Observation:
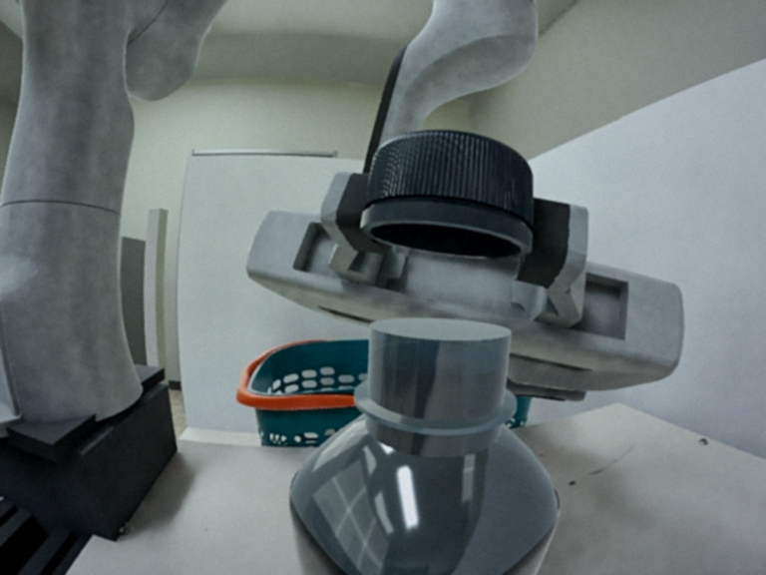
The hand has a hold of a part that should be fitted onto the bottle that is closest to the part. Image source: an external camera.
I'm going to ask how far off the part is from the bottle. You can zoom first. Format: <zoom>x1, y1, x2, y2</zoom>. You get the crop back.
<zoom>300, 100, 620, 420</zoom>
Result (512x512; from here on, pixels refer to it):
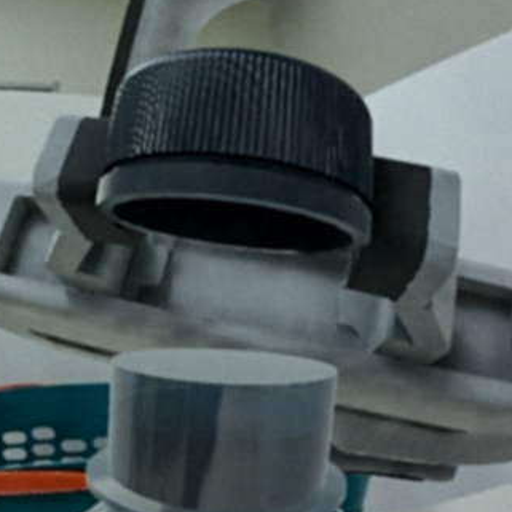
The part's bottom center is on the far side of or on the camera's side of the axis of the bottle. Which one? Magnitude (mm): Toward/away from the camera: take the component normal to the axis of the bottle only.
0.6 mm to the camera's side
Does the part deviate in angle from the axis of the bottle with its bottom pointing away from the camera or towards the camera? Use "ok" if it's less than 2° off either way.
towards
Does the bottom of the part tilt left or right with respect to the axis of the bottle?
left
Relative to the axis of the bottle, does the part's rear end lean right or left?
right
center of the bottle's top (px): (224, 362)
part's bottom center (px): (232, 229)
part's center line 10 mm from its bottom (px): (239, 162)
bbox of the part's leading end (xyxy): [96, 194, 368, 254]
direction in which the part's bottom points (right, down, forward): [-0.14, 0.99, -0.01]
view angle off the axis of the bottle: 82°
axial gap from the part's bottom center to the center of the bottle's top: 19.2 mm
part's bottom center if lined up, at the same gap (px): (230, 229)
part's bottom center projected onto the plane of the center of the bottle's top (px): (226, 363)
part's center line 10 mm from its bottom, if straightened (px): (233, 161)
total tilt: 6°
